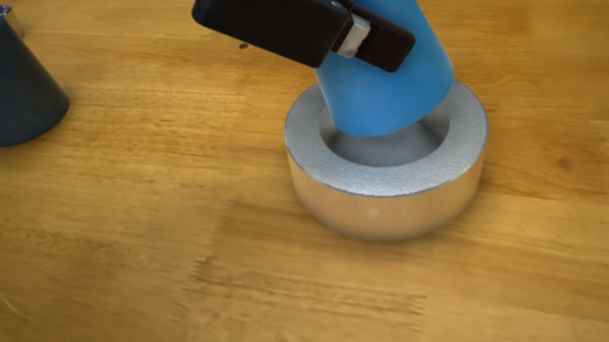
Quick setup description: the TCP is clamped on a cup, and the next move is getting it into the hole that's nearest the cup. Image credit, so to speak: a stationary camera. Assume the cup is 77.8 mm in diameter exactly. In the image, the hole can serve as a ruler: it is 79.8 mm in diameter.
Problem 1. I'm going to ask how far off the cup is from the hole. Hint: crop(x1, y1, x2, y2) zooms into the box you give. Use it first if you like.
crop(240, 0, 480, 240)
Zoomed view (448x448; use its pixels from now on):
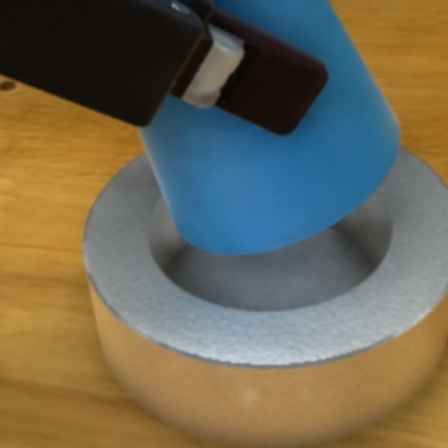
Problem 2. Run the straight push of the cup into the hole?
Not yet. Swing the cup's upper end 20.9 deg to the right, pivoting on its lower end. Shift the cup 4.6 mm to the left and 9.2 mm nearer to the camera. Then push it straight in.
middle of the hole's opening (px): (267, 224)
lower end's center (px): (281, 169)
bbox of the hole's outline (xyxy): [148, 150, 392, 311]
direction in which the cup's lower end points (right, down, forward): [0.46, 0.65, 0.60]
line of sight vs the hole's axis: 48.6 deg
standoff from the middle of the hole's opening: 15.3 mm
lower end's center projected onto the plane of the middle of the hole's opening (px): (281, 205)
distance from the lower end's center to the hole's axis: 10.3 mm
